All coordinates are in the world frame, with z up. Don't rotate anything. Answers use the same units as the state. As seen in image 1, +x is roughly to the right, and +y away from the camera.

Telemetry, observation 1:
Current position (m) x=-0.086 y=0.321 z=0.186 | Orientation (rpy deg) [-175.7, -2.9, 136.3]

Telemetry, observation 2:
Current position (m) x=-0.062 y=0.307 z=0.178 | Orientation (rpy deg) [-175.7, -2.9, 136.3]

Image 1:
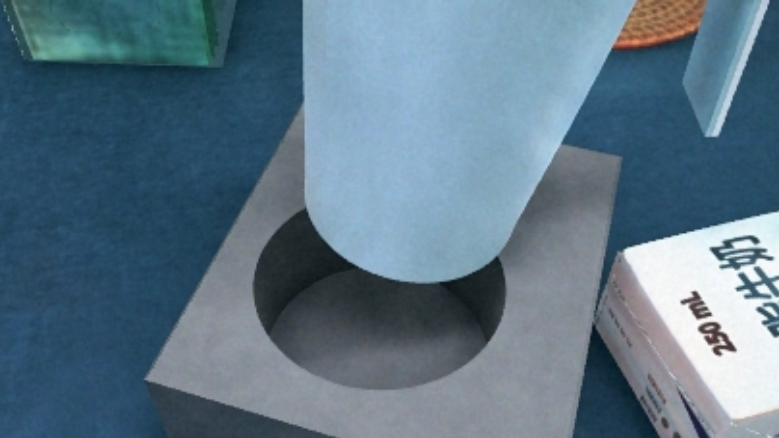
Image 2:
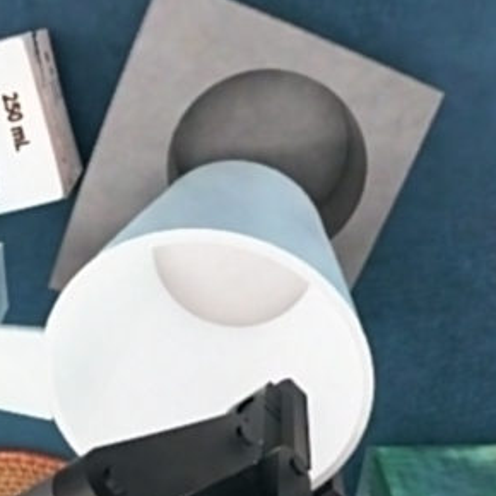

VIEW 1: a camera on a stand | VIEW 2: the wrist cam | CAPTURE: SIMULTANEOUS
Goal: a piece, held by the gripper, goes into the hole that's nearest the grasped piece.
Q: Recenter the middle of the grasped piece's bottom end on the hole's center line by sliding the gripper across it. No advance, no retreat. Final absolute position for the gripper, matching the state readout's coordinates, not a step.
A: x=-0.071 y=0.277 z=0.178

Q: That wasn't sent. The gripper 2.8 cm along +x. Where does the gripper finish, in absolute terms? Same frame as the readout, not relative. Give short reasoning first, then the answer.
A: Now at x=-0.062 y=0.307 z=0.178
Move by x=0.028 y=0.000 z=0.000
x: -0.062 + 0.028 = -0.034
y: 0.307 + 0.000 = 0.307
z: 0.178 + 0.000 = 0.178
=> x=-0.034 y=0.307 z=0.178
